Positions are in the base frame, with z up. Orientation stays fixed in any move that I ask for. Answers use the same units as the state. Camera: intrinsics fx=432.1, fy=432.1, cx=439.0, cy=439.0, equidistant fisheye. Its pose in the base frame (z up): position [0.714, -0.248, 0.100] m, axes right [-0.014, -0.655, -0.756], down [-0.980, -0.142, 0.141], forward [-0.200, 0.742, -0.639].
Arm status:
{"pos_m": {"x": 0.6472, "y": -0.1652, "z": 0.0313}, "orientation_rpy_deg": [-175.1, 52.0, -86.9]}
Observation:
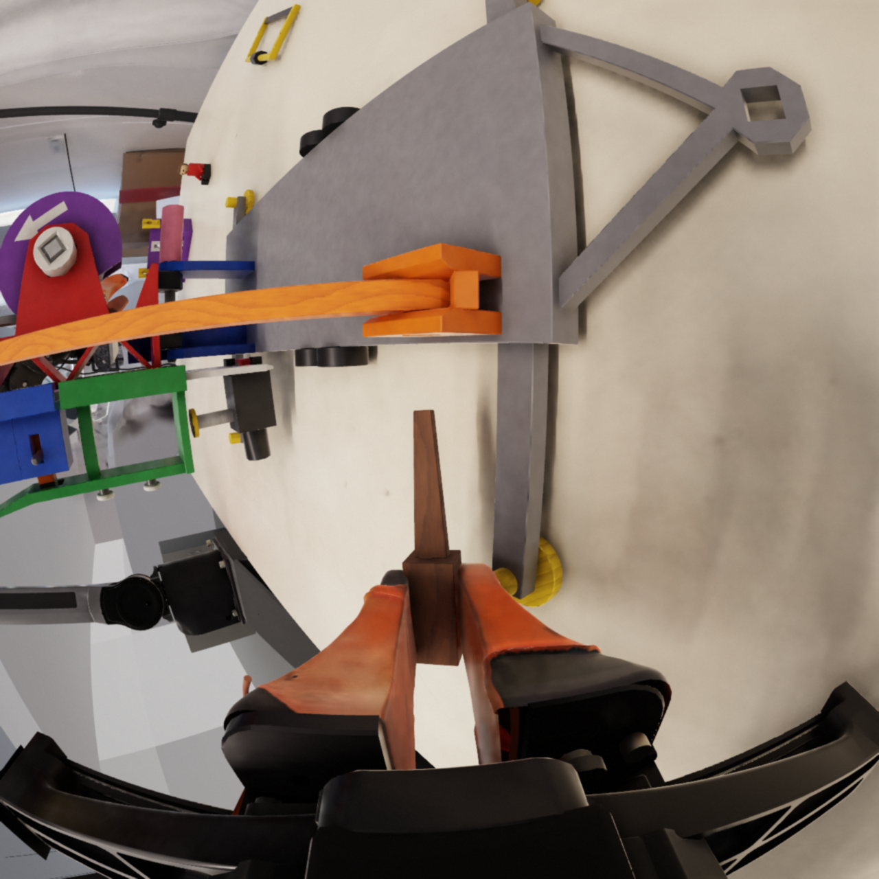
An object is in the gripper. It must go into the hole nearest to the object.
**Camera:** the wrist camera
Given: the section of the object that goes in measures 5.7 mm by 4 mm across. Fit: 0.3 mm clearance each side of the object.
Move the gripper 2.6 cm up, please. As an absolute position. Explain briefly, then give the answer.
Now at {"x": 0.6472, "y": -0.1652, "z": 0.0313}
Move by {"x": 0.0000, "y": 0.0000, "z": 0.0260}
x: 0.6472 + 0.0000 = 0.6472
y: -0.1652 + 0.0000 = -0.1652
z: 0.0313 + 0.0260 = 0.0573
Final answer: {"x": 0.6472, "y": -0.1652, "z": 0.0573}
